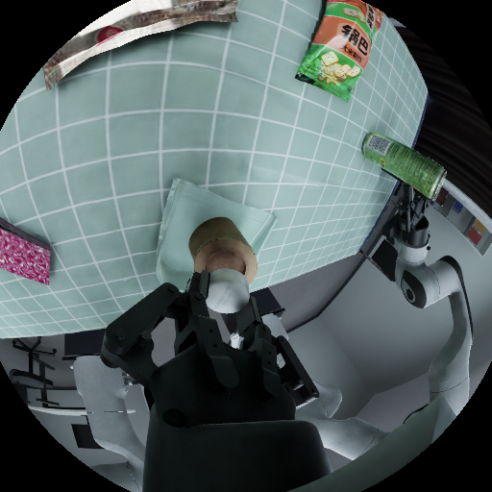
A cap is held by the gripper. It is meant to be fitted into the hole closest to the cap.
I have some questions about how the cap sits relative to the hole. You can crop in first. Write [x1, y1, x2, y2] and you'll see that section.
[160, 220, 260, 320]
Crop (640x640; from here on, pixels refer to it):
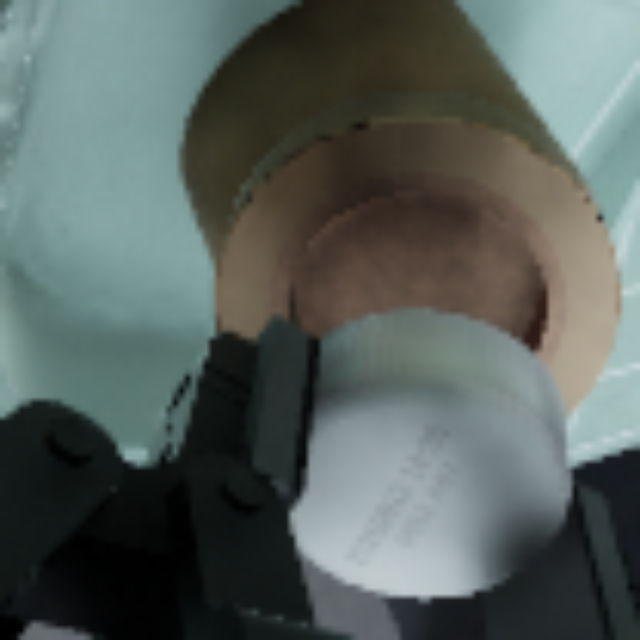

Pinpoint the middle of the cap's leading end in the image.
[422, 426]

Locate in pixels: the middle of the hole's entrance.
[417, 312]

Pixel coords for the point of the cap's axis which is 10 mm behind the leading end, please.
[418, 473]

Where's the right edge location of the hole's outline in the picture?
[547, 307]

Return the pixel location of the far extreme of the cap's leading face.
[428, 528]

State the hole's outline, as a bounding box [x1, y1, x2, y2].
[288, 192, 547, 421]

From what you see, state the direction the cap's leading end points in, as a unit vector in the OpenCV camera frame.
[-0.03, -0.46, 0.89]

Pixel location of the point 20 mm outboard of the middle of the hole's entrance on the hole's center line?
[420, 376]

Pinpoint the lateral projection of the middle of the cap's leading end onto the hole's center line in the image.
[422, 408]

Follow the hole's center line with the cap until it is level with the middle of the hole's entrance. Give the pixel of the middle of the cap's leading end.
[417, 329]

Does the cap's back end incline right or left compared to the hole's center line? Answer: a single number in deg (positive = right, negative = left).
-4.7

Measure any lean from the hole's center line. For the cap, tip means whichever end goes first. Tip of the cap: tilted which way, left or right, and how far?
4.7° to the right

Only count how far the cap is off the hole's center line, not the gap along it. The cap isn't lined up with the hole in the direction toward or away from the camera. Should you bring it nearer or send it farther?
Nearer

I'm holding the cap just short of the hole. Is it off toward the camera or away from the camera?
It's off away from the camera.
